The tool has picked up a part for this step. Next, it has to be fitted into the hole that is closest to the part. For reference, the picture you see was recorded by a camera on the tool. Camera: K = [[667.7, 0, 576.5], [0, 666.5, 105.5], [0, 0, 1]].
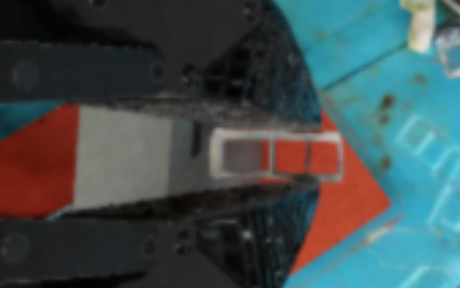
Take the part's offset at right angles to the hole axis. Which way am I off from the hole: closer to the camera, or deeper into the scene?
Closer to the camera.

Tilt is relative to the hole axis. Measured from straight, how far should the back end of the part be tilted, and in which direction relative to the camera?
5°, away from the camera

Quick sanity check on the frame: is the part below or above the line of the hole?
Below
